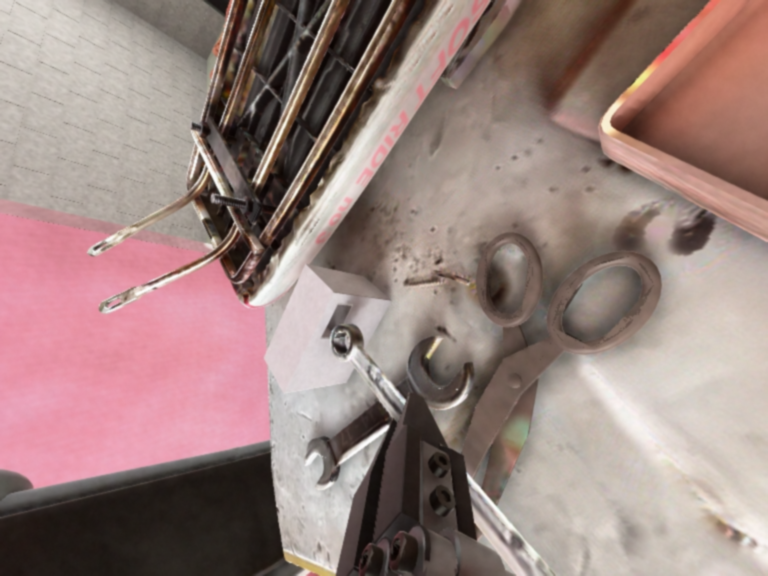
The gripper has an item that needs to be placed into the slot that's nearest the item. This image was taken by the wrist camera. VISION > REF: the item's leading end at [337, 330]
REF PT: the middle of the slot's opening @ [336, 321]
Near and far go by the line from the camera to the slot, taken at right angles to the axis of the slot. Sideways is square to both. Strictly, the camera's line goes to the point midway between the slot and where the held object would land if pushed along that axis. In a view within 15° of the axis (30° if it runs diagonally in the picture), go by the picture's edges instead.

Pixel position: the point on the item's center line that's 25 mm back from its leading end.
[365, 364]

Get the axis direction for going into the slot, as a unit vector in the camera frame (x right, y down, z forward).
[-0.62, -0.51, 0.60]

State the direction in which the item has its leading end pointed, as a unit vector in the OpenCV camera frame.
[-0.61, -0.54, 0.58]

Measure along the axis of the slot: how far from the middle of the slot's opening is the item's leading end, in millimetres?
4.2 mm

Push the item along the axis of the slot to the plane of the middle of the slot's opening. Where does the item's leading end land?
[333, 325]

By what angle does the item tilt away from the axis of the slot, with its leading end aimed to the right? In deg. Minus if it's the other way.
1

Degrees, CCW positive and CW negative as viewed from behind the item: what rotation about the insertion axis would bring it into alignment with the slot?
-6°

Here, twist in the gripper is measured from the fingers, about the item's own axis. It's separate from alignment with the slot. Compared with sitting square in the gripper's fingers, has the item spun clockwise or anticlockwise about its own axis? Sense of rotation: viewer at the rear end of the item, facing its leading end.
anticlockwise

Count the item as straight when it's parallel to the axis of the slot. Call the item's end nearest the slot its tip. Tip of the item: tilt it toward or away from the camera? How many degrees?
Away, 2°

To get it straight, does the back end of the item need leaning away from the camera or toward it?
Toward the camera
